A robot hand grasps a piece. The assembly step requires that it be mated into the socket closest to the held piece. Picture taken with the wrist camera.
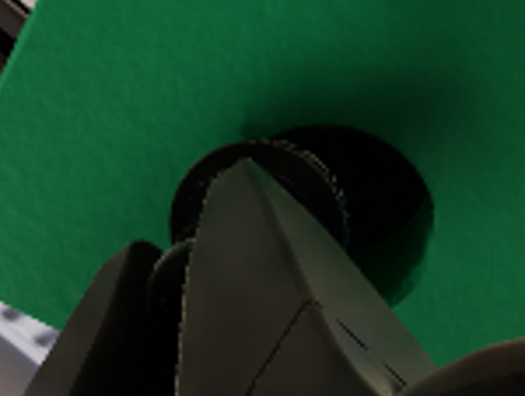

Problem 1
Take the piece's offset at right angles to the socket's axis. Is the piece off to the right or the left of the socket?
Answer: It's off to the left.
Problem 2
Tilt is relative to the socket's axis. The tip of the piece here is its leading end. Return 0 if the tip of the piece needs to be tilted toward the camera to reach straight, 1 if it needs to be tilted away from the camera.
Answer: 0
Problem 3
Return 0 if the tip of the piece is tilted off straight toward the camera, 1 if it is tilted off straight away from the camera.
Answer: 1
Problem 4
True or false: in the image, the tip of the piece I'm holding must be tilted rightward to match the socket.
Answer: False
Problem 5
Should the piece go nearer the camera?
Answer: No
